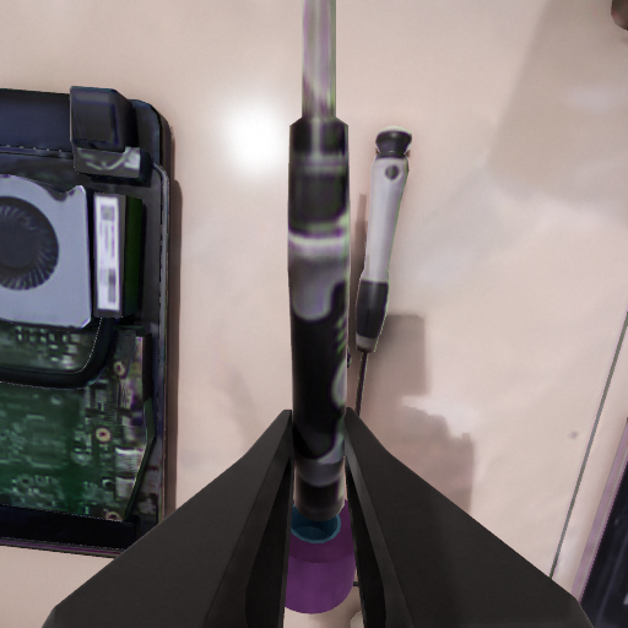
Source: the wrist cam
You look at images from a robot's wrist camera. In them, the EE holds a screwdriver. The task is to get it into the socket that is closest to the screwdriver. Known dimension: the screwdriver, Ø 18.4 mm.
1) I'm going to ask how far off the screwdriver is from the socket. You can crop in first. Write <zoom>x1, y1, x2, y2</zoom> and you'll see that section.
<zoom>150, 258, 520, 628</zoom>
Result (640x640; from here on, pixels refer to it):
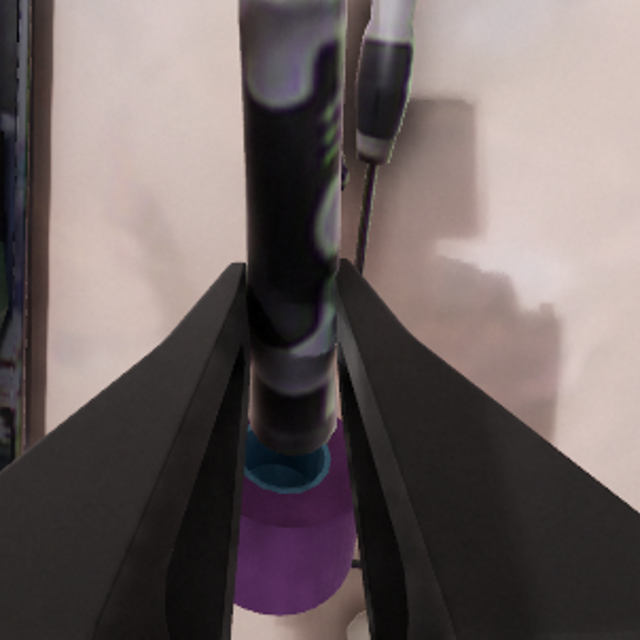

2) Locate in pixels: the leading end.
(293, 416)

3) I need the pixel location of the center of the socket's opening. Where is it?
(282, 452)

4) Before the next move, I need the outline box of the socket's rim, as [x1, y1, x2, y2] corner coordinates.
[240, 420, 324, 487]

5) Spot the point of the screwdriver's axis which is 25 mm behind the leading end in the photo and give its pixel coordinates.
(293, 331)

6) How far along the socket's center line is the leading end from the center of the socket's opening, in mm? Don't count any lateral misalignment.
16.9 mm

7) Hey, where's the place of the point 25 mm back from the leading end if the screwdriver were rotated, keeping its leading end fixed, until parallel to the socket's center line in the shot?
(308, 307)

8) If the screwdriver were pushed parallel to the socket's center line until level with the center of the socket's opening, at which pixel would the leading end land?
(284, 484)

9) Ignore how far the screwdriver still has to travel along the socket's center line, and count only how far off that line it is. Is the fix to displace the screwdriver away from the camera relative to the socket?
Yes

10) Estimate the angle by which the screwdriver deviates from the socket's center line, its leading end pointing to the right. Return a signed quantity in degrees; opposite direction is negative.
+5

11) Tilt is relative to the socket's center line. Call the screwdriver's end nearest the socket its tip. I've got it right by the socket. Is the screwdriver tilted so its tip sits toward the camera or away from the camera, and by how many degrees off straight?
Tip away from the camera, 17°
